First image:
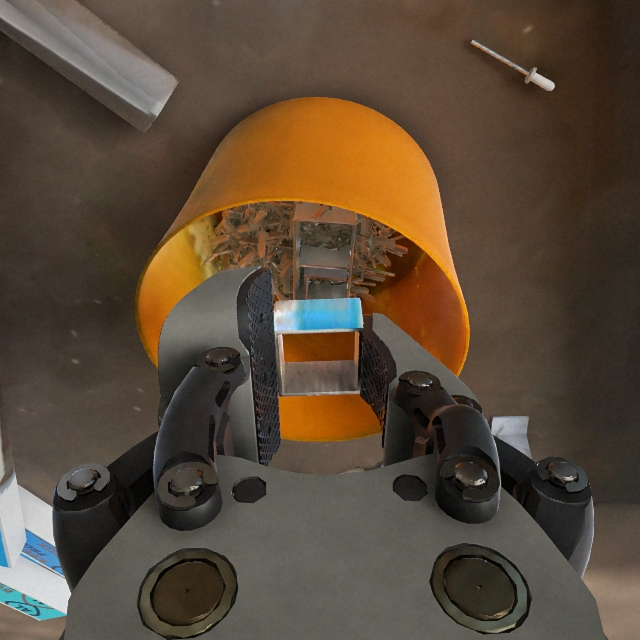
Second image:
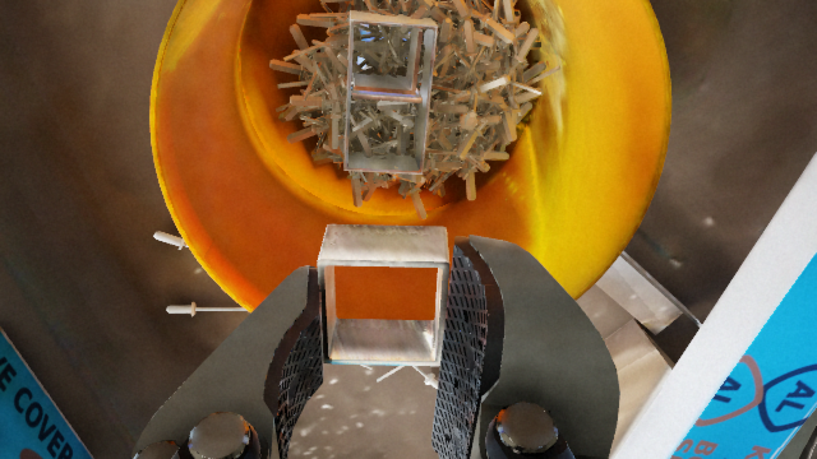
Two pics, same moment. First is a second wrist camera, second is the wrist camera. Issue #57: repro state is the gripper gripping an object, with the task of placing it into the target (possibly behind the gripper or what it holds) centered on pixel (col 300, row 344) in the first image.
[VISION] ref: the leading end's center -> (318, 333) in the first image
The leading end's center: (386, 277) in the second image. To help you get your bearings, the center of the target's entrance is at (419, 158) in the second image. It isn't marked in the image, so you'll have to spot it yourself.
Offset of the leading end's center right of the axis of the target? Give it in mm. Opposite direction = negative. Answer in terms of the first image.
5.5
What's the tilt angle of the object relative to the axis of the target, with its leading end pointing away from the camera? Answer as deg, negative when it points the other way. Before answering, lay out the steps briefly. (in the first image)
If it were straight, the object would be seen about 44° from end-on
It's seen about 40° from end-on
Its tail end leans 44 - 40 = 4° closer to the camera, so its leading end points farther from the camera
=> 4
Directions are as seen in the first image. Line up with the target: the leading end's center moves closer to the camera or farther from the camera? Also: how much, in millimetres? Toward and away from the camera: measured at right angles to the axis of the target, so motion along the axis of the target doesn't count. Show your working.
The first image: leading end at (318, 333), target at (300, 344)
The second image: leading end at (386, 277), target at (419, 158)
Let g be the gap along the axis, d the offset away from the first image's camera, and s the offset to the right in the first image
s ≈ 5.5 mm
In the first image it looks -4.2 mm out along the axis: 0.71 g + 0.71 d - 0.01 s = -4.2
In the second image it looks 22.4 mm out along the axis: 0.36 g - 0.84 d - 0.42 s = 22.4
Solving: g = 16.5 mm, d = -22.3 mm
=> 22.3 mm farther
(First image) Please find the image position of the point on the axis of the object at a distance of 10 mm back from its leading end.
(319, 355)
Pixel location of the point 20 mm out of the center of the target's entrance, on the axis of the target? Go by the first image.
(293, 386)
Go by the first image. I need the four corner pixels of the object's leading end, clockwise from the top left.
(274, 300), (360, 298), (358, 363), (280, 365)
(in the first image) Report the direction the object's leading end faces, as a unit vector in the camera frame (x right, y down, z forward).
[-0.02, -0.63, 0.78]
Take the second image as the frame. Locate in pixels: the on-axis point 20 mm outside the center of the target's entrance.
(430, 192)
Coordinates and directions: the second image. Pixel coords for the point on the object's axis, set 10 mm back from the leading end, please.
(383, 304)
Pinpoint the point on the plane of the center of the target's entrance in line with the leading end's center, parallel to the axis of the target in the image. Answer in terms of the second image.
(382, 242)
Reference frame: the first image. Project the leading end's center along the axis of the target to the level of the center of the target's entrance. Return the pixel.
(322, 299)
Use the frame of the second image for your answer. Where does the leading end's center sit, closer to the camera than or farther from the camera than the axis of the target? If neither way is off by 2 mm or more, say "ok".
Farther
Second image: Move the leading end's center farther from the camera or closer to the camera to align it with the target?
Closer
